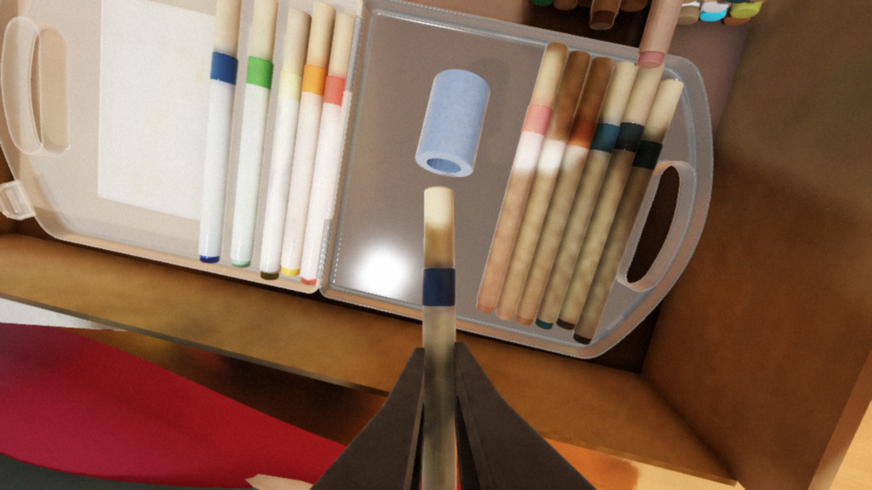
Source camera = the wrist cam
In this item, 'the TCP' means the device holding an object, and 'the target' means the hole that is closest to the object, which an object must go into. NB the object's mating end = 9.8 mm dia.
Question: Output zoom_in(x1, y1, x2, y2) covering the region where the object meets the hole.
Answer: zoom_in(360, 150, 520, 310)
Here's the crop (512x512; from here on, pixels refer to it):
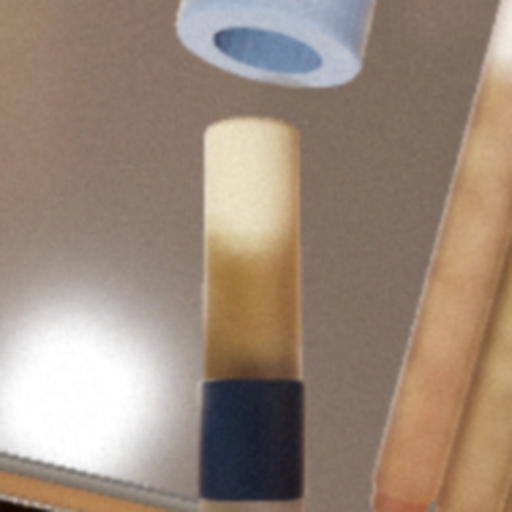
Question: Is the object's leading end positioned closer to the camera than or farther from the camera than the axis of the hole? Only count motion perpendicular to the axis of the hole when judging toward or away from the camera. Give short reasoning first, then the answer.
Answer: Leading end at (251, 127), hole at (267, 51)
Gap along the axis ≈ 7.3 mm
Pushed straight in, it lands at (266, 60)
Its miss has a component of 9.1 px farther from the camera
Scale that way ≈ 3.37 px/mm
Offset = 9.1 / 3.37 = 2.7 mm
So: Farther
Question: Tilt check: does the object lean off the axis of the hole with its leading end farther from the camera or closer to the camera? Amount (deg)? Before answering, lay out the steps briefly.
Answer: If it were straight, the object would be seen about 74° from end-on
It's seen about 75° from end-on
Its tail end leans 75 - 74 = 1° farther from the camera, so its leading end points closer to the camera
So: Closer, 1°
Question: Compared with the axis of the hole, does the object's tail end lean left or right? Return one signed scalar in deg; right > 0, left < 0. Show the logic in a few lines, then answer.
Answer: Leading end at (251, 127)
30 mm back along its center line: (252, 417)
If it were straight, that would be at (186, 410)
The difference has a component of 65.6 px right
At about 9.92 px/mm, that's 65.6 / 9.92 = 6.6 mm
Its tail end leans asin(6.6 / 30) = 13° that way, so its leading end points left
So: 13
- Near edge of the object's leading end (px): (254, 114)
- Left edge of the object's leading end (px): (204, 126)
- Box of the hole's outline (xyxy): [212, 27, 322, 73]
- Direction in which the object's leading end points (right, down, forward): [0.00, -1.00, 0.10]
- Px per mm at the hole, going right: 9.8
